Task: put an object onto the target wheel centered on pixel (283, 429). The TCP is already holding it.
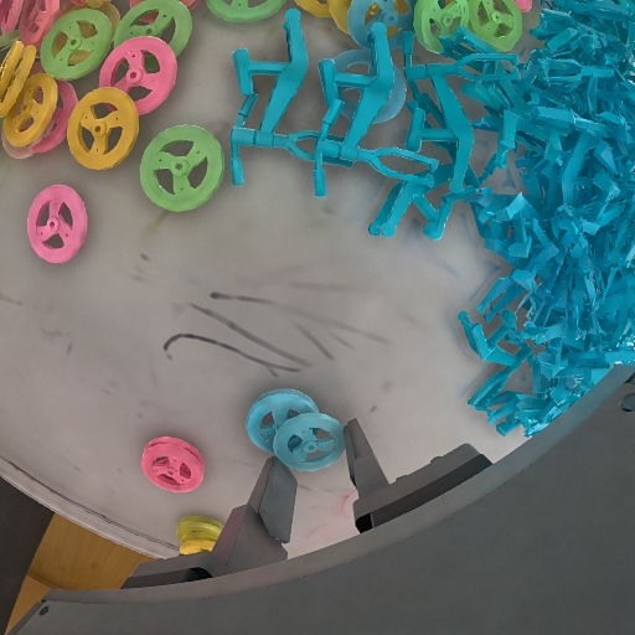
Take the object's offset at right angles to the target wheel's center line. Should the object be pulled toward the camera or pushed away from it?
pulled
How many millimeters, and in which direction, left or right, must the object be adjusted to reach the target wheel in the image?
10.2 mm, left
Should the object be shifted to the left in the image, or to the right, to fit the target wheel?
It should be shifted to the left.
